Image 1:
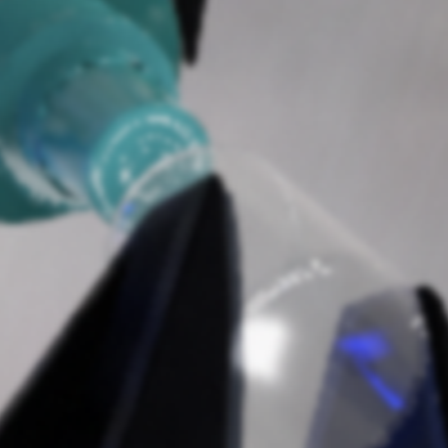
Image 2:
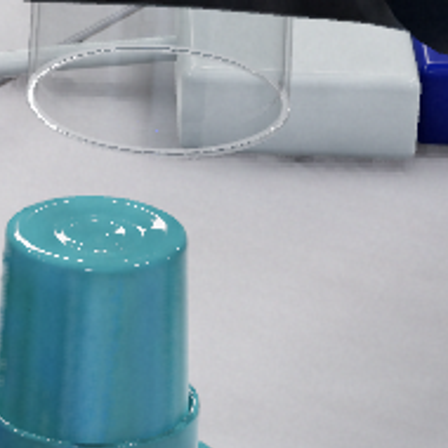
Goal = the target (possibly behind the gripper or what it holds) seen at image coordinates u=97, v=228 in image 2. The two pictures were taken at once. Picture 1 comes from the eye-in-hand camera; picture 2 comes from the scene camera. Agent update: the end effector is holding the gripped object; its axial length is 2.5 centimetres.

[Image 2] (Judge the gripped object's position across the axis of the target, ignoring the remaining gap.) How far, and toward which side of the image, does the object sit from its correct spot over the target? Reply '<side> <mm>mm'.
right 4mm
